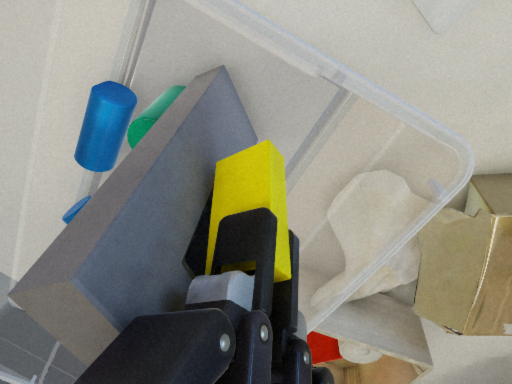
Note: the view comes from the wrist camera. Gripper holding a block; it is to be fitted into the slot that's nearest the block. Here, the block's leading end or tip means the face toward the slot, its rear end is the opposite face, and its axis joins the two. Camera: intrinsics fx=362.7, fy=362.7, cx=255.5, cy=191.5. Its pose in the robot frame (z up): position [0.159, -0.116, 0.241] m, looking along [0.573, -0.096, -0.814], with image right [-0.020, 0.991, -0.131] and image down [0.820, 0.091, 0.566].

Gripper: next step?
Tilt the block's rear end 4° down in the image and 6° farther from the camera, pivoting on its leading end. Twist it 19° clockwise, as seen from its rear end. Shift the block 7.0 mm farther from the camera. Then slide it straight in.
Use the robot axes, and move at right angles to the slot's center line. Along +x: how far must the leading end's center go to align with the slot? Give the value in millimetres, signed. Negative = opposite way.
3.5
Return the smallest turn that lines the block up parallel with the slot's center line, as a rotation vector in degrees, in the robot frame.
[-3, -1, -7]
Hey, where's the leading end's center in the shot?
[220, 222]
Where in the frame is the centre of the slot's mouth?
[214, 223]
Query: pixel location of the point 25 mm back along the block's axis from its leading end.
[271, 205]
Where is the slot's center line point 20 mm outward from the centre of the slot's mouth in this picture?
[255, 213]
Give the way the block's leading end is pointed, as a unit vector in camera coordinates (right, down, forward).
[-0.85, 0.32, 0.42]
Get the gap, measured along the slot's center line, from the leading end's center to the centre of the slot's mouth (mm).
6.1 mm
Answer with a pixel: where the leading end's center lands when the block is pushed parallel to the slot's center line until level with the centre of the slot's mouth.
[207, 225]
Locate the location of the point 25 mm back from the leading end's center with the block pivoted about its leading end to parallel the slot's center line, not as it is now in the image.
[274, 208]
